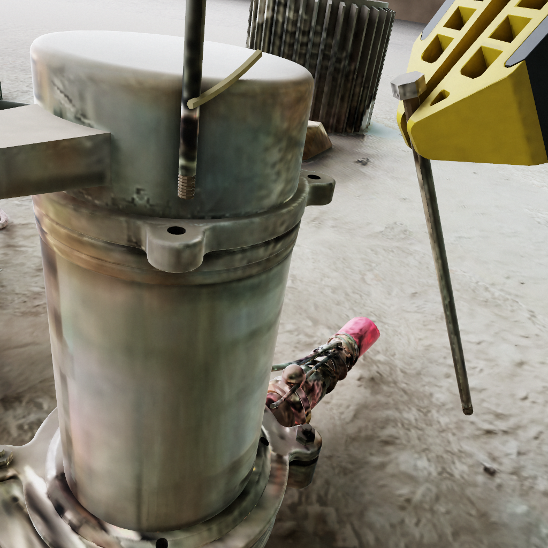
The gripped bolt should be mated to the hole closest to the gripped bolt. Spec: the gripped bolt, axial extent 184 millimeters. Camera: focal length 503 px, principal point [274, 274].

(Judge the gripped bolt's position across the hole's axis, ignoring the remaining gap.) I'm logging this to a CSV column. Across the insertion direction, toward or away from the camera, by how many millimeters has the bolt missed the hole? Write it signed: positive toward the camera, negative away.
-2

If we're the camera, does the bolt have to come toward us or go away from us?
toward us

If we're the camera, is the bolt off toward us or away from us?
away from us

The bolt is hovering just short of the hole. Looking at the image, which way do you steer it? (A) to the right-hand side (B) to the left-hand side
B
